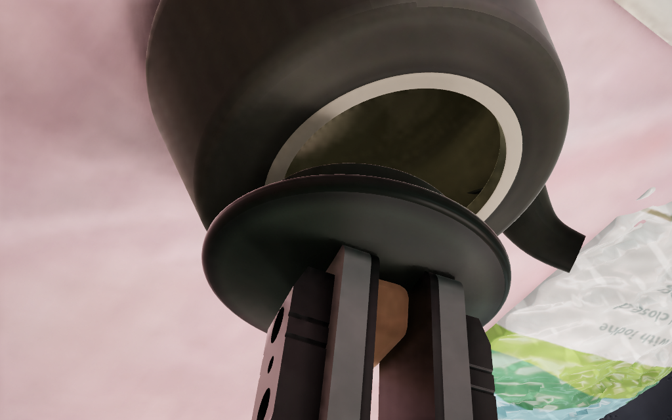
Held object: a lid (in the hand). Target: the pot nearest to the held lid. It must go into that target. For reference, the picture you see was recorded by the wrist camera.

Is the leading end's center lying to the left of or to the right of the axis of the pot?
Left
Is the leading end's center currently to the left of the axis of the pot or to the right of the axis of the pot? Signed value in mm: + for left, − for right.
10.7
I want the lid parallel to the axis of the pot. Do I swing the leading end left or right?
Left
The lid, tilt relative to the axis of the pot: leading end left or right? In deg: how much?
Right, 21°
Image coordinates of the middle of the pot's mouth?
(395, 185)
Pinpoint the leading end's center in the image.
(358, 229)
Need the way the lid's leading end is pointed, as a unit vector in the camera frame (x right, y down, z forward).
[0.09, -0.79, 0.61]
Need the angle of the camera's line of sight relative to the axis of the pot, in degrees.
48°
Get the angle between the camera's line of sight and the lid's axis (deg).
54°
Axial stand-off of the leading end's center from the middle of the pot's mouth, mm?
9.9 mm
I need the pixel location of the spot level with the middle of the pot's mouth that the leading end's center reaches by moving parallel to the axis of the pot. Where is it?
(346, 196)
